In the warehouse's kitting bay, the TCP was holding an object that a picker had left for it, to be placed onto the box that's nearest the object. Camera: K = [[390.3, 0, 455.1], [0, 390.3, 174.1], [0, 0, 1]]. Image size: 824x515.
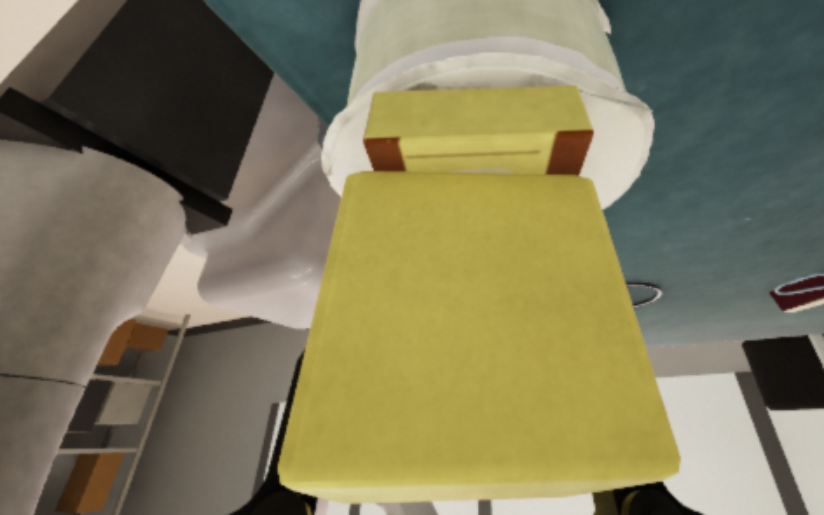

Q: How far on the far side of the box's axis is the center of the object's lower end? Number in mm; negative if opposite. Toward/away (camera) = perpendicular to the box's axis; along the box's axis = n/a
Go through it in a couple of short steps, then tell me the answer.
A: Leading end at (461, 237), box at (479, 238)
Gap along the axis ≈ 4.7 mm
Pushed straight on, it lands at (461, 226)
Its miss has a component of 12.7 px nearer to the camera
Scale that way ≈ 1.18 px/mm
Offset = 12.7 / 1.18 = 10.8 mm
Answer: -10.8
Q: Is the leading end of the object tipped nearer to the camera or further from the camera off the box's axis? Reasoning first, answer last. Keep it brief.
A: If it were straight, the object would be seen about 65° from end-on
It's seen about 58° from end-on
Its rear end leans 65 - 58 = 7° nearer to the camera, so its leading end points further from the camera
Answer: further
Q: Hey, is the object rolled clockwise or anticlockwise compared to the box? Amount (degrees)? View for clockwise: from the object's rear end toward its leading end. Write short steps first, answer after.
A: Across its leading end, its midline runs from (363, 236) to (556, 239)
Matched to the box, that would run from (365, 242) to (558, 233)
So it's rolled about 7° clockwise
Answer: 7° clockwise
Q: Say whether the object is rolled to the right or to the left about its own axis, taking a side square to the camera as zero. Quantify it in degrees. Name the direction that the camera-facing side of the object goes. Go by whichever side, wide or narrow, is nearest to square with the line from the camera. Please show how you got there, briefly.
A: Across its leading end, its midline runs from (363, 236) to (556, 239)
Square to the camera, that would run from (364, 241) to (558, 234)
So it's rolled about 6° to the right
Answer: 6° right
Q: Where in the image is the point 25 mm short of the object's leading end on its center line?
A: (464, 305)
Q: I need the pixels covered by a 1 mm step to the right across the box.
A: 2.6
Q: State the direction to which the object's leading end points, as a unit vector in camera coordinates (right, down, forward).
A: [-0.02, -0.75, 0.66]
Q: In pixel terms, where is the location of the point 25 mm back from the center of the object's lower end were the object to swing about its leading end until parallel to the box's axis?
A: (463, 309)
